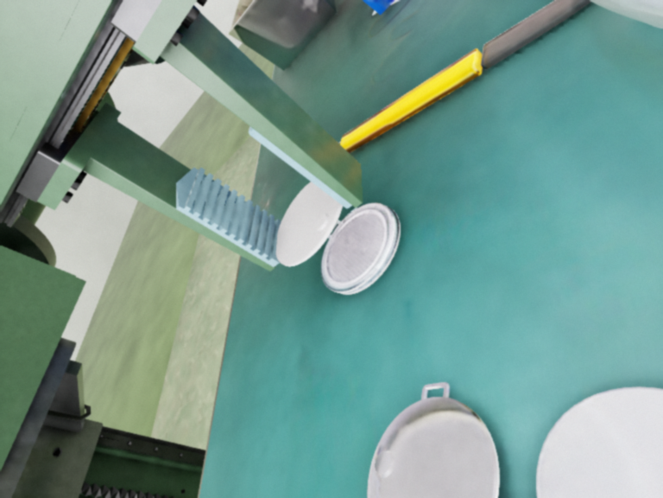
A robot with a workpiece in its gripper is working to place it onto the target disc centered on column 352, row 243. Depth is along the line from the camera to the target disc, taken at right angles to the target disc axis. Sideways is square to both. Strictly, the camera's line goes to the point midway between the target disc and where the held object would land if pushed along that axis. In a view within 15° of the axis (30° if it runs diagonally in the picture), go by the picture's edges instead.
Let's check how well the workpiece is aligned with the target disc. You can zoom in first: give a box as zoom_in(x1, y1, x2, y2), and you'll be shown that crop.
zoom_in(200, 110, 420, 330)
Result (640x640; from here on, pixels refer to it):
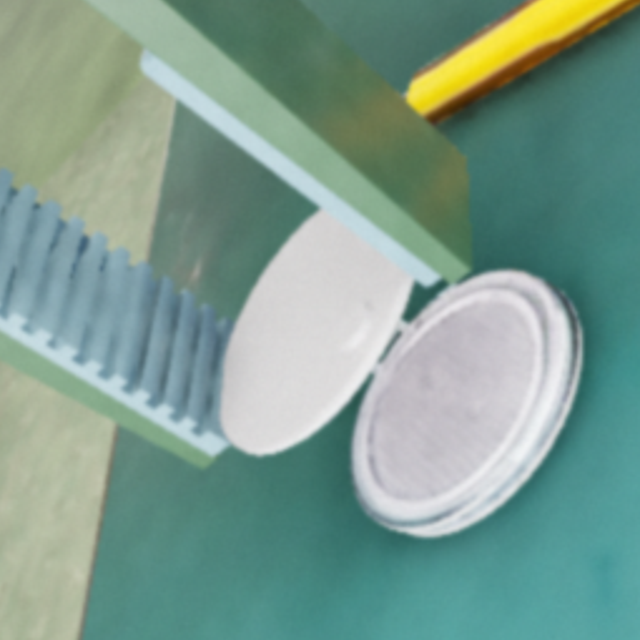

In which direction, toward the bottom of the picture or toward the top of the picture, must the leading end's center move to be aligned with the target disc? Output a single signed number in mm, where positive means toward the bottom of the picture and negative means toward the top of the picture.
0.5

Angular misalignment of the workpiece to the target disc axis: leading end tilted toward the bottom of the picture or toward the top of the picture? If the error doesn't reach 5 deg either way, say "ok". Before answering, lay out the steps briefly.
Leading end at x=322, y=305
10 mm back along its center line: x=266, y=270
If it were straight, that would be at x=268, y=269
The difference has a component of 1.3 px toward the bottom of the picture
At about 7.32 px/mm, that's 1.3 / 7.32 = 0.2 mm
Its tail end leans asin(0.2 / 10) = 1° that way, so its leading end points toward the top of the picture
Answer: ok

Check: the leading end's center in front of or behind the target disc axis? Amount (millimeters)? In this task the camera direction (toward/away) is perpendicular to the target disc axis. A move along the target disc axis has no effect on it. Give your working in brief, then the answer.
Leading end at x=322, y=305, target disc at x=441, y=387
Gap along the axis ≈ 21.7 mm
Pushed straight on, it lands at x=430, y=376
Its miss has a component of 15.2 px away from the viewer
Scale that way ≈ 3.73 px/mm
Offset = 15.2 / 3.73 = 4.1 mm
Answer: 4.1 mm behind

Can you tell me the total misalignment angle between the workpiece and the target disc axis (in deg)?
1
